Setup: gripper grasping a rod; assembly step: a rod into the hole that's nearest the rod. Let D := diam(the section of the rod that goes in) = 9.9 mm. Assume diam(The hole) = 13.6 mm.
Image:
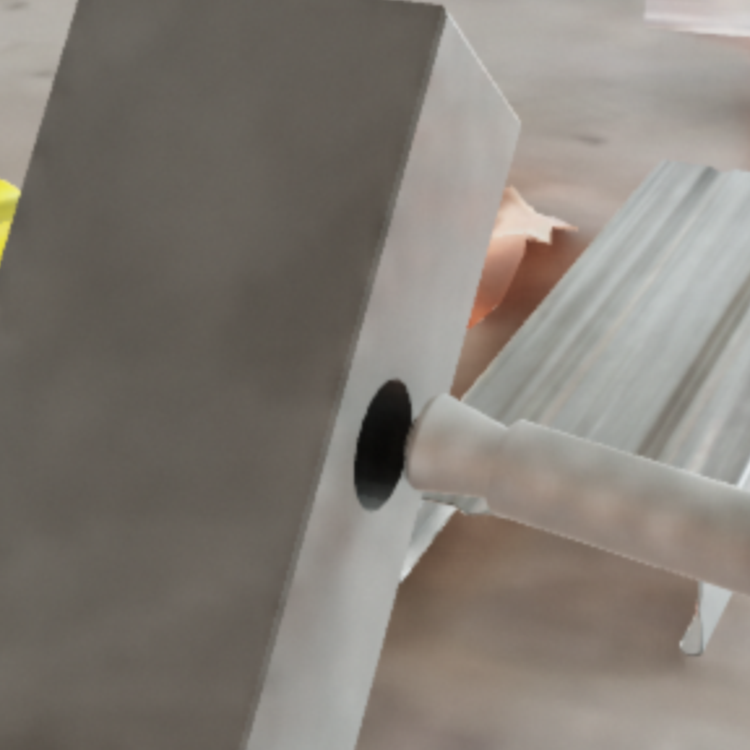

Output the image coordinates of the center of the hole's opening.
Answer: [383, 445]
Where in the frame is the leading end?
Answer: [412, 436]
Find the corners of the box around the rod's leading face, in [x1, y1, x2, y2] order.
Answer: [393, 390, 431, 481]
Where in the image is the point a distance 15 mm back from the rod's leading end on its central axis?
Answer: [555, 481]
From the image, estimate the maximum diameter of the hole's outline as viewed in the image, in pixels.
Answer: 135
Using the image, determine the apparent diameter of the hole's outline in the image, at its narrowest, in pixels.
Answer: 51
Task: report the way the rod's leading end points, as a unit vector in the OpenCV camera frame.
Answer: [-0.93, -0.30, 0.21]
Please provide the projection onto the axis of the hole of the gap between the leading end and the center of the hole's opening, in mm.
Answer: 4
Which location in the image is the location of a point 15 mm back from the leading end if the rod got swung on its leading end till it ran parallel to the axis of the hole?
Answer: [555, 466]
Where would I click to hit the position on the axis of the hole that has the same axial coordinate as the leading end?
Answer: [419, 453]
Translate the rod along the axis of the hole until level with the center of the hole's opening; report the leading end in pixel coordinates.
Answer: [376, 428]
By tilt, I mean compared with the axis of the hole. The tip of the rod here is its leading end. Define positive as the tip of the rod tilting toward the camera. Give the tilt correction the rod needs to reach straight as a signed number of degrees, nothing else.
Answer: -6
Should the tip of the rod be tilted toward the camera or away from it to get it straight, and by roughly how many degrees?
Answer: Away from the camera, 6°
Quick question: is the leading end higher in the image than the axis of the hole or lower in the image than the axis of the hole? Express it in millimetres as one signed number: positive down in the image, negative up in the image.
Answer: -1
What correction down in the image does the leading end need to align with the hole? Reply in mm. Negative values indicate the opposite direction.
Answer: 1
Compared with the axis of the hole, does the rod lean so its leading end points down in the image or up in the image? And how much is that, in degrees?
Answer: 6° up
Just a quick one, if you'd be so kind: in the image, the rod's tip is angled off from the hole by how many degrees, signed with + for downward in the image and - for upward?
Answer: -6°
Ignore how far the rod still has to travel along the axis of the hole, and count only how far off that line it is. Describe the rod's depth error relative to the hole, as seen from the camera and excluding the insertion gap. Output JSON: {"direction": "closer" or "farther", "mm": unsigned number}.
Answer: {"direction": "closer", "mm": 3}
